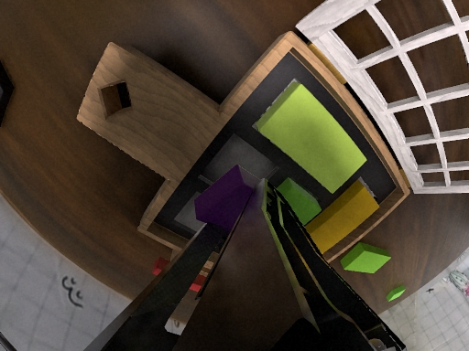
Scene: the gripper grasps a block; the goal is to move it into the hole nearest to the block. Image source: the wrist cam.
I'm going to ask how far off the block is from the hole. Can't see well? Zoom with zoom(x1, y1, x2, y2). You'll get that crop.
zoom(160, 90, 310, 240)
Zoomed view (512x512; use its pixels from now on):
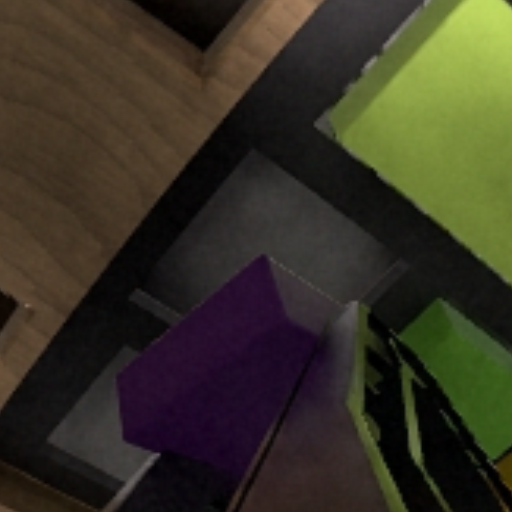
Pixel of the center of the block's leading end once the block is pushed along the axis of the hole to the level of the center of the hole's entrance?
[252, 307]
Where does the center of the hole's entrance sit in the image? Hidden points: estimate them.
[269, 282]
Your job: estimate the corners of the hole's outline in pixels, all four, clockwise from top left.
[252, 146], [411, 265], [282, 393], [127, 298]
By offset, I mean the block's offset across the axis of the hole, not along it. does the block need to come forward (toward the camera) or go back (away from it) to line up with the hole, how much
forward, 4.1 mm
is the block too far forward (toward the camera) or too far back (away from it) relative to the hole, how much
too far back, 4.1 mm
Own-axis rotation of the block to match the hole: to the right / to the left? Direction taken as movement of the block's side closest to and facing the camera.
Left
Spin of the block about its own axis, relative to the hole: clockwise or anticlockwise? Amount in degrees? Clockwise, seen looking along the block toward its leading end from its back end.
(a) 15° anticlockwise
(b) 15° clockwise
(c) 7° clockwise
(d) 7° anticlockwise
c
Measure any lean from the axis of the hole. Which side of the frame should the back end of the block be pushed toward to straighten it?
Left
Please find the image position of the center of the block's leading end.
[255, 354]
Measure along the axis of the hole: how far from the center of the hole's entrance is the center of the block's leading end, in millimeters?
12.0 mm
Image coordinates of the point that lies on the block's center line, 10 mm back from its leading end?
[272, 414]
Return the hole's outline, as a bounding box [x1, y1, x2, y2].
[127, 146, 411, 393]
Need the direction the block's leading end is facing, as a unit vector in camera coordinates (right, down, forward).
[-0.21, -0.71, 0.68]
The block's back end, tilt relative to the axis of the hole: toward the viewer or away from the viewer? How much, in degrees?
Away, 16°
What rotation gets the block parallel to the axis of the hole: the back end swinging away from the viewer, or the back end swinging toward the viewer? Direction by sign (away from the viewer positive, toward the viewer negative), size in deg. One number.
-16
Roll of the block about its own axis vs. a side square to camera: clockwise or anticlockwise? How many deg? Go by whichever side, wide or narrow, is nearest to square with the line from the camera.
Anticlockwise, 33°
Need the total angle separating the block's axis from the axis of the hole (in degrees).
18°
